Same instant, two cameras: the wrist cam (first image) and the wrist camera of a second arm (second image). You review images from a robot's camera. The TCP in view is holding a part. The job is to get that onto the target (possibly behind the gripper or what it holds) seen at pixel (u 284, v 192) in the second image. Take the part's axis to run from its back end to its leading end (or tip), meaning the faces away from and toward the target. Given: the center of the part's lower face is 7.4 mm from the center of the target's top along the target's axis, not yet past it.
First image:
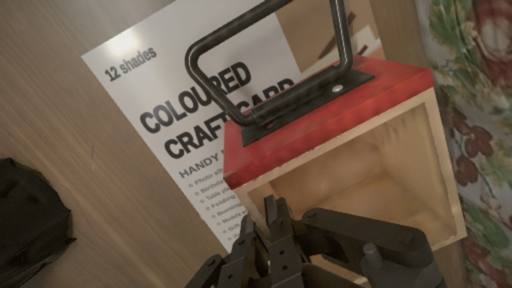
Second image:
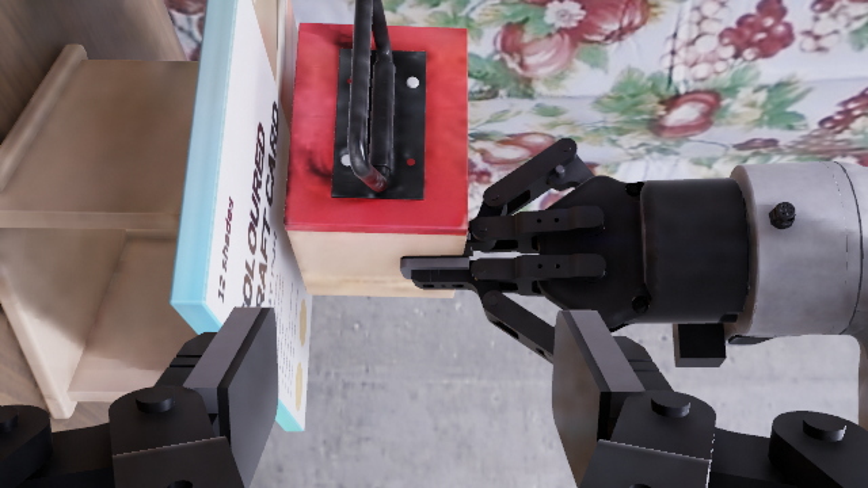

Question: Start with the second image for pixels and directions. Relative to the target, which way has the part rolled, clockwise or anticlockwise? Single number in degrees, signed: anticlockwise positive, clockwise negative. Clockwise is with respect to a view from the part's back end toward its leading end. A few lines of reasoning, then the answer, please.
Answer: Across its leading end, its midline runs from [296, 264] to [309, 81]
Matched to the target, that would run from [296, 263] to [310, 82]
So it's rolled about 1° anticlockwise
Final answer: 1
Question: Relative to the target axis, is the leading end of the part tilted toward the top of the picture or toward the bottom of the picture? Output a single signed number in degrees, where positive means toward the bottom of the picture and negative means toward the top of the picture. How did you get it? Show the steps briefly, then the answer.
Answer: Leading end at [303, 169]
50 mm back along its center line: [391, 171]
If it were straight, that would be at [391, 170]
The difference has a component of 1.4 px toward the bottom of the picture
At about 1.75 px/mm, that's 1.4 / 1.75 = 0.8 mm
Its back end leans asin(0.8 / 50) = 1° that way, so its leading end points toward the top of the picture
Final answer: -1
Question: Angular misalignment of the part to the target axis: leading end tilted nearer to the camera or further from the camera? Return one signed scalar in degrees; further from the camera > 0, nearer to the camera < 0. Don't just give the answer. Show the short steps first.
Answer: If it were straight, the part would be seen about 82° from end-on
It's seen about 83° from end-on
Its back end leans 83 - 82 = 1° further from the camera, so its leading end points nearer to the camera
Final answer: -1
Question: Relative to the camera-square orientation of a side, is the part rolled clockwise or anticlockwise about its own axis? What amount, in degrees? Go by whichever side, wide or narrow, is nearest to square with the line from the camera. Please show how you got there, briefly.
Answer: Across its leading end, its midline runs from [296, 264] to [309, 81]
Square to the camera, that would run from [302, 269] to [305, 67]
So it's rolled about 25° clockwise
Final answer: 25° clockwise
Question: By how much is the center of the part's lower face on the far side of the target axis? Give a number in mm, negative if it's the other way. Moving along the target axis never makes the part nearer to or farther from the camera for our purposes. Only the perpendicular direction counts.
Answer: 22.0
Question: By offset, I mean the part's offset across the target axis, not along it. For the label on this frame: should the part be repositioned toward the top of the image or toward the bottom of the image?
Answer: Bottom
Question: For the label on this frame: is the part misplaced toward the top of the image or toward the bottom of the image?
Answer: Top
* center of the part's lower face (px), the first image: [313, 147]
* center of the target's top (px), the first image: [284, 142]
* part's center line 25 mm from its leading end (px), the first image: [323, 160]
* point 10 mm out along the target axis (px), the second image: [302, 192]
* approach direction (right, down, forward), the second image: [-1.00, -0.01, -0.02]
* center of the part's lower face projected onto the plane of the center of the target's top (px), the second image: [290, 169]
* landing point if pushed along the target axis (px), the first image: [311, 144]
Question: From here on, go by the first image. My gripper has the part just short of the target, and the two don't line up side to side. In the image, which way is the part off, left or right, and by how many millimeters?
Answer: Right, 25.4 mm
